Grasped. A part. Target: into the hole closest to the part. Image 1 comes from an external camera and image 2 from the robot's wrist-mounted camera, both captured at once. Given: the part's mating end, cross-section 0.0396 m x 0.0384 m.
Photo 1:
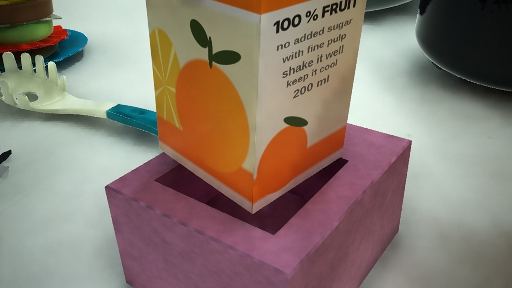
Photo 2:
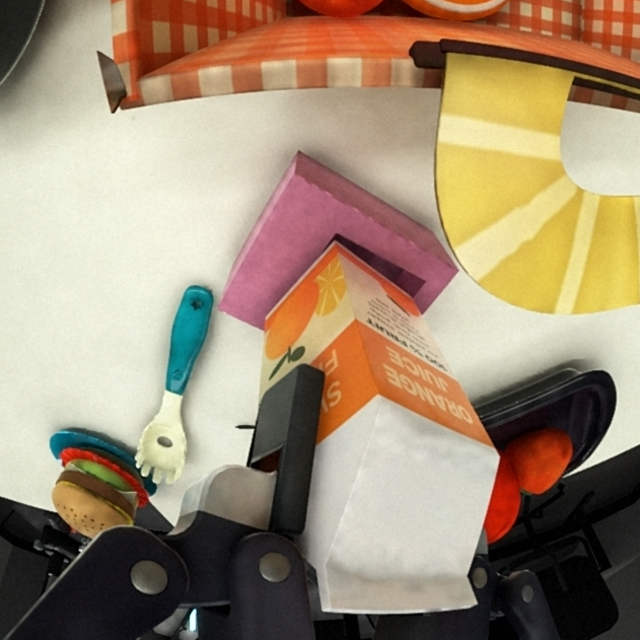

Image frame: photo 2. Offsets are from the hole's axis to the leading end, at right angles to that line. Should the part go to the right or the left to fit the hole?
It should go to the right.

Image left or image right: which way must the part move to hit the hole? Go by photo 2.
Image right

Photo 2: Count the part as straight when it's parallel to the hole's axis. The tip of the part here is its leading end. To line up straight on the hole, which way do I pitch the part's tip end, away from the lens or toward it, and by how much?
Toward the lens, 4°

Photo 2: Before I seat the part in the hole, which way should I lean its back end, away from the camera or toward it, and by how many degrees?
Away from the camera, by 4 degrees.

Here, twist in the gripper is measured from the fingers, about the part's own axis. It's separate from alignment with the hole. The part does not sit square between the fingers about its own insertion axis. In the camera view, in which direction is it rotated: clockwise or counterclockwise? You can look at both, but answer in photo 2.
Clockwise

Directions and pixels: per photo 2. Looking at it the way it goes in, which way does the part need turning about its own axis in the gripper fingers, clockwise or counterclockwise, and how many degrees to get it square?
6° counterclockwise

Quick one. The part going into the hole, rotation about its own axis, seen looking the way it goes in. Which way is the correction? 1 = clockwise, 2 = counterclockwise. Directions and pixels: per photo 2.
2

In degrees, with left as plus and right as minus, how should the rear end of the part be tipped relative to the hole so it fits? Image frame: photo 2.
+3°
